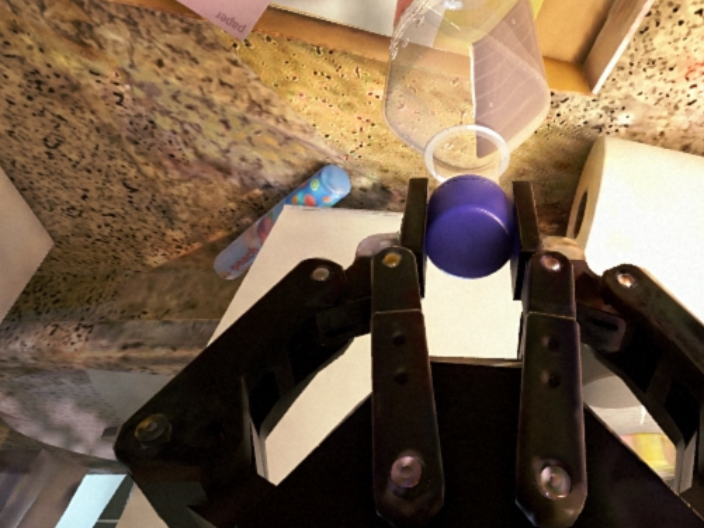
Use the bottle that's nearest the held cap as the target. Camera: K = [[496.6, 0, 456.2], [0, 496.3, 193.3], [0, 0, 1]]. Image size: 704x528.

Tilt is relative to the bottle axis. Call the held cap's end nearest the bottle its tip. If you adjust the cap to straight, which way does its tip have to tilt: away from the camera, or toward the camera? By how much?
Toward the camera, 19.1 degrees
